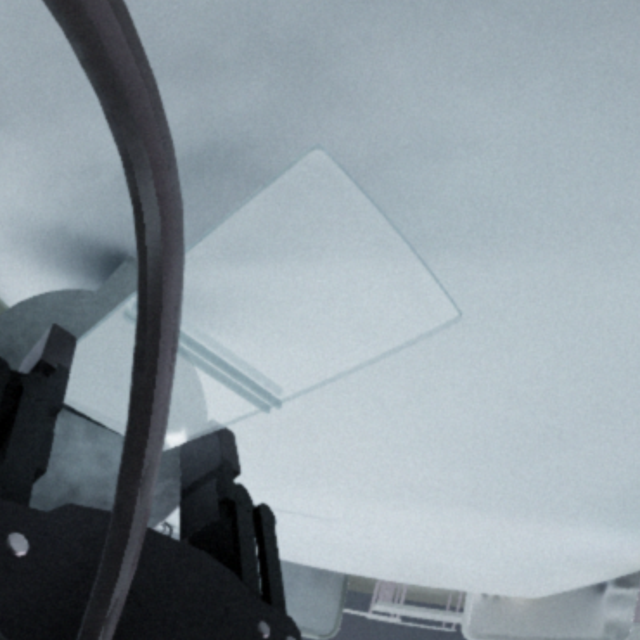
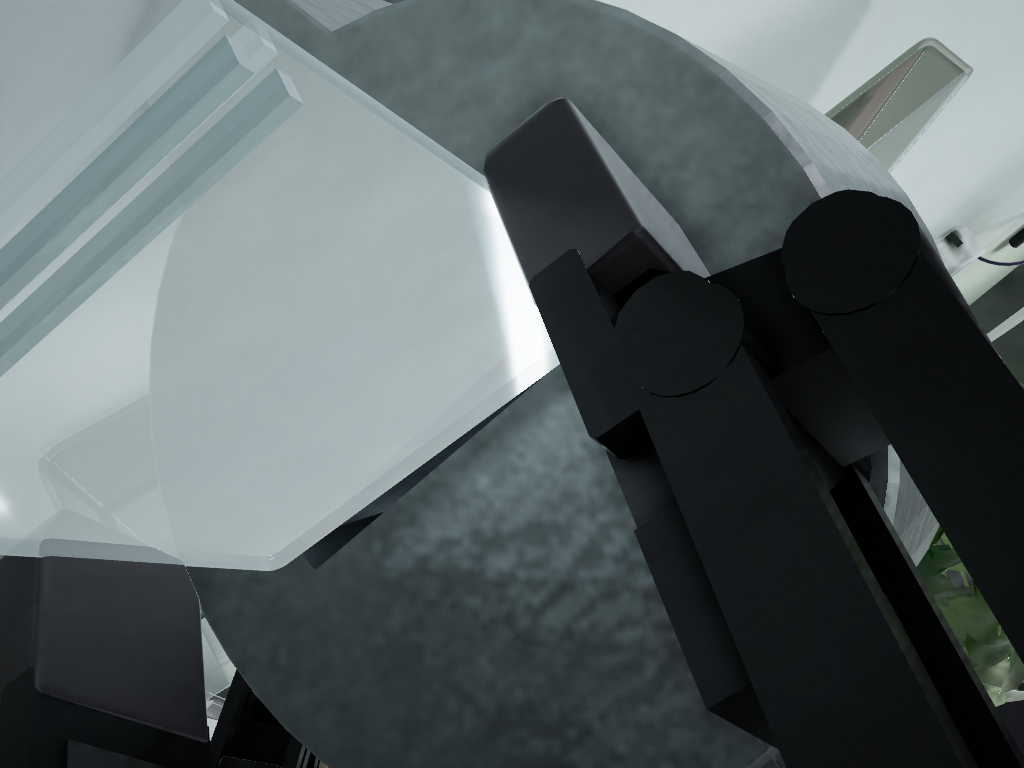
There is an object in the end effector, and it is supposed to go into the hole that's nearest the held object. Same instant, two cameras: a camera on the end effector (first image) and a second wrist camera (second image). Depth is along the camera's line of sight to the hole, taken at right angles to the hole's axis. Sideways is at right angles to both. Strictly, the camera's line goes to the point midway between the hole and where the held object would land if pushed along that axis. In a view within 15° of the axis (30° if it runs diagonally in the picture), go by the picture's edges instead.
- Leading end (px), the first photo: (96, 419)
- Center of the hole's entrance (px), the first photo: (89, 414)
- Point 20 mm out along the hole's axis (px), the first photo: (107, 403)
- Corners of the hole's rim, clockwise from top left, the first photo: (21, 375), (159, 439), (155, 450), (15, 386)
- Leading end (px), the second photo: (447, 438)
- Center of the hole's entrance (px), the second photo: (453, 428)
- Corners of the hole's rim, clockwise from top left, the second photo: (295, 541), (620, 255), (645, 289), (314, 571)
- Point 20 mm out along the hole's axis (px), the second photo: (339, 454)
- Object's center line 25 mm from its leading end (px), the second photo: (292, 395)
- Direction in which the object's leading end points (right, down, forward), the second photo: [0.47, 0.18, 0.86]
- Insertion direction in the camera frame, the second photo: [0.48, -0.09, 0.87]
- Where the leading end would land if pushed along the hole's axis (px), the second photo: (473, 431)
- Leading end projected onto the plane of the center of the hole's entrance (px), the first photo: (92, 421)

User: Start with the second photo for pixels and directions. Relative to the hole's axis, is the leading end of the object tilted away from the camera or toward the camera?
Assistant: Away

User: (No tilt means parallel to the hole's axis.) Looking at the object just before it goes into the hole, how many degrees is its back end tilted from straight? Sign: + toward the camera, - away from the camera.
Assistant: +4°

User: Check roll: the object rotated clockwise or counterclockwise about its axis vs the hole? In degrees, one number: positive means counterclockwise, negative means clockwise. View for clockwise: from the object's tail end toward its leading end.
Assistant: -1

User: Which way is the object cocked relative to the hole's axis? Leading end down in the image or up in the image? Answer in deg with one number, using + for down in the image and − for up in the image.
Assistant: 15

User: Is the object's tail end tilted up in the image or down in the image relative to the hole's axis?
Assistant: Up

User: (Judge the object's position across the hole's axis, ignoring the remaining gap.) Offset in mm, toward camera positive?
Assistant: 2.4 mm

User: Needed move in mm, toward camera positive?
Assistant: -2.4 mm
